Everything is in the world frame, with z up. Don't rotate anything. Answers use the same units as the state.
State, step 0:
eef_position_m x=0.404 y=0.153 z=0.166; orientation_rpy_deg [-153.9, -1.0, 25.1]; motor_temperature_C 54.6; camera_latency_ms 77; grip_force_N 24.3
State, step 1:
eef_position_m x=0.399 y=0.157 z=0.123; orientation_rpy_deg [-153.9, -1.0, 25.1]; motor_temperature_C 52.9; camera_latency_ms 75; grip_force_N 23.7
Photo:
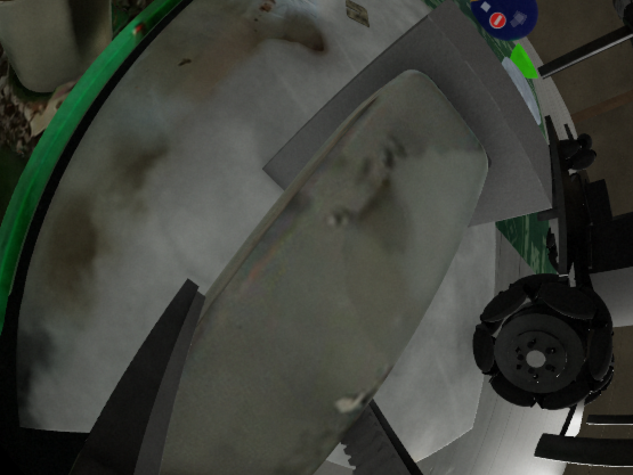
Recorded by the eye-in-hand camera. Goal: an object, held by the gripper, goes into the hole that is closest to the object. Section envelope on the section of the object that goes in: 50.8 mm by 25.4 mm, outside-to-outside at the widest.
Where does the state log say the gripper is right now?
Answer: x=0.399 y=0.157 z=0.123
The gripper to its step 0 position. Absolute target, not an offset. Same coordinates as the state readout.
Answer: x=0.404 y=0.153 z=0.166
